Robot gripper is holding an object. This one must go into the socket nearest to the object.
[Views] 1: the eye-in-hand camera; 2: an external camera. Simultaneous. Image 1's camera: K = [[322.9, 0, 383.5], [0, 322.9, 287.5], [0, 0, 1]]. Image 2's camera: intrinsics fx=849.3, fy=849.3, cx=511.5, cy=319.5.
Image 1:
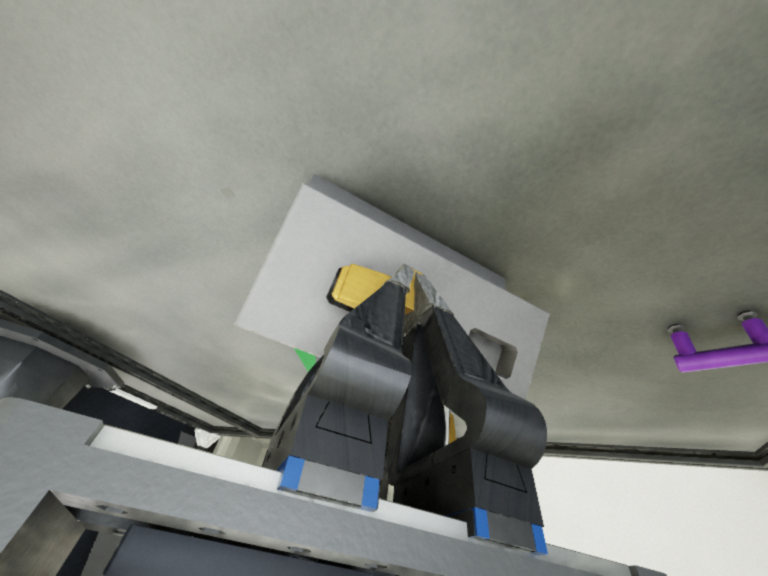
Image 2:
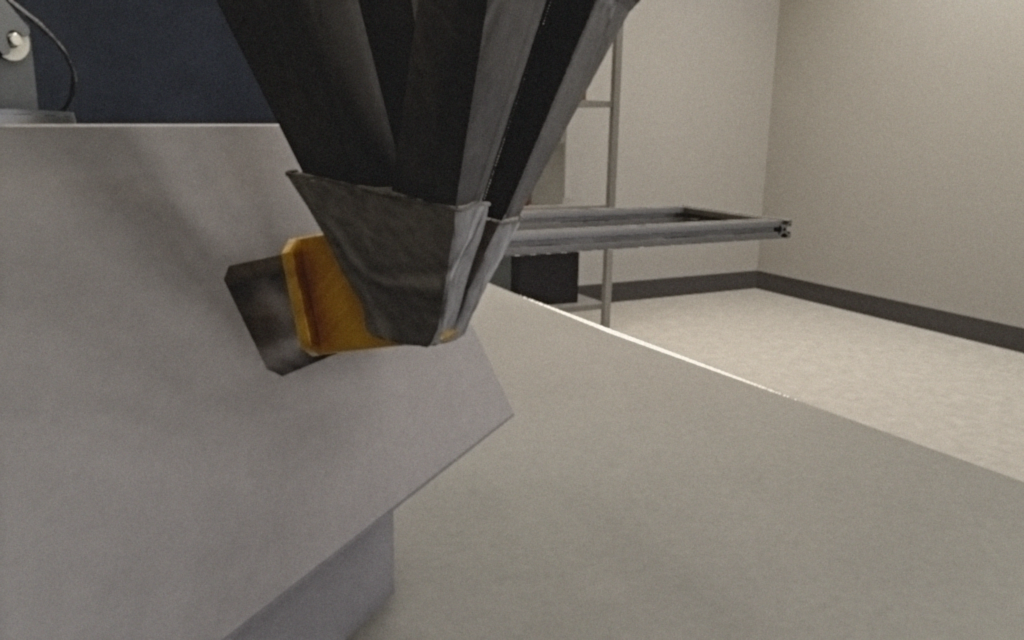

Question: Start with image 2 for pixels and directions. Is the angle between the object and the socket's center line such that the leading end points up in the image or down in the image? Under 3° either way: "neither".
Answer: Up

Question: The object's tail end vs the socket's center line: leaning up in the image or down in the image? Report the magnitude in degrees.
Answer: Down, 17°
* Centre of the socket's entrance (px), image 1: [364, 297]
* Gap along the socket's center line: 8.1 mm

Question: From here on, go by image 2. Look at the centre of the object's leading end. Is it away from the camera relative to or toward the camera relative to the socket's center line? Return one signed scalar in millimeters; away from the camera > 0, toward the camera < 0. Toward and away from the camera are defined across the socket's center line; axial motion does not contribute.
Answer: +0.1
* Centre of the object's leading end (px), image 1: [369, 295]
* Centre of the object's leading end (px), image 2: [348, 284]
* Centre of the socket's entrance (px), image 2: [313, 303]
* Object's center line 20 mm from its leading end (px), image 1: [387, 279]
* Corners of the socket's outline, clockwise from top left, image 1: [340, 264], [401, 293], [388, 328], [324, 301]
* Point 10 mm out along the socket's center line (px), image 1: [371, 296]
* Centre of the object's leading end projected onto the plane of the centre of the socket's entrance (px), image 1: [364, 296]
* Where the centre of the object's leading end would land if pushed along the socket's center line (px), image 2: [313, 303]

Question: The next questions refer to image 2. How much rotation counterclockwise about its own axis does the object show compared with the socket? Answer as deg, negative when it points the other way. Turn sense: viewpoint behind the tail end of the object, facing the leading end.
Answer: -1

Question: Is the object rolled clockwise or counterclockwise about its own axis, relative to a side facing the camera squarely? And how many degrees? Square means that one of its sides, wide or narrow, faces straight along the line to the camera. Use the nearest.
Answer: Counterclockwise, 4°
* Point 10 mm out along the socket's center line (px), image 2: [356, 279]
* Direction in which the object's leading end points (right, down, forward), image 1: [-0.39, 0.35, 0.85]
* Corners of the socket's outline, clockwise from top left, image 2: [218, 268], [346, 240], [389, 331], [272, 380]

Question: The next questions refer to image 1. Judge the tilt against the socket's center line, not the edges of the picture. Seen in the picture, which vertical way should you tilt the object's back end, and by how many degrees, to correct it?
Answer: Down, 16°
